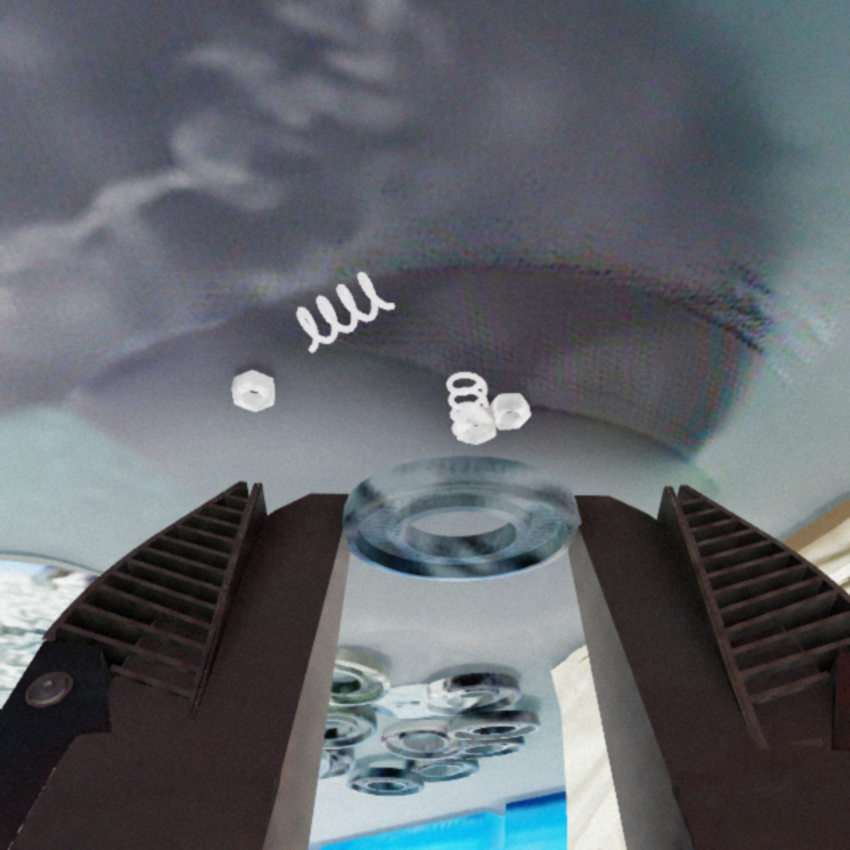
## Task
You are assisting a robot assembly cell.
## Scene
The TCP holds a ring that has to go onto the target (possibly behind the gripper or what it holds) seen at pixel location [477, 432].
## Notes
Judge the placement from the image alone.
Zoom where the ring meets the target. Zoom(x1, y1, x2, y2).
zoom(310, 310, 620, 620)
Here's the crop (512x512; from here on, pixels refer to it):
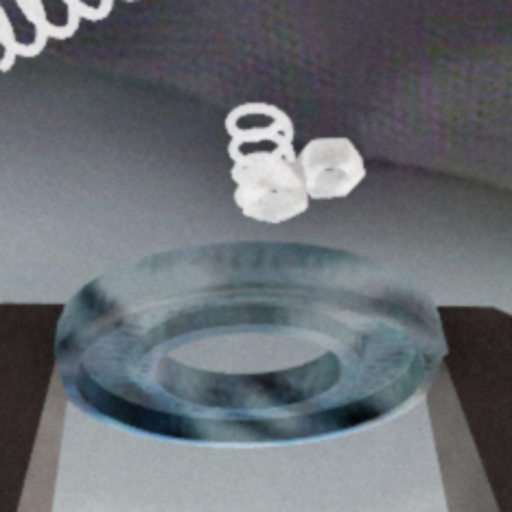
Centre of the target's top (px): (276, 202)
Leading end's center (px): (246, 336)
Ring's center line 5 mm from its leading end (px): (248, 374)
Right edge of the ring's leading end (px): (439, 326)
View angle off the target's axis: 49°
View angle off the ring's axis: 65°
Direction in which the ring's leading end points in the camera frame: [0.00, -0.84, 0.55]
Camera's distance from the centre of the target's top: 14.8 cm
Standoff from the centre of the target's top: 2.31 cm
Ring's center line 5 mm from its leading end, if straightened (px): (250, 371)

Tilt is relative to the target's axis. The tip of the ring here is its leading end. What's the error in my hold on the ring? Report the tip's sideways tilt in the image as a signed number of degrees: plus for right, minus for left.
4°

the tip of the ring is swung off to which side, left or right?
right

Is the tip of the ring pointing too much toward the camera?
Yes

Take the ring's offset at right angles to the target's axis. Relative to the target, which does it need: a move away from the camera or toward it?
away

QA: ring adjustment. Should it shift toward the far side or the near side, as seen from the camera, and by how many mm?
Far side, 1.9 mm
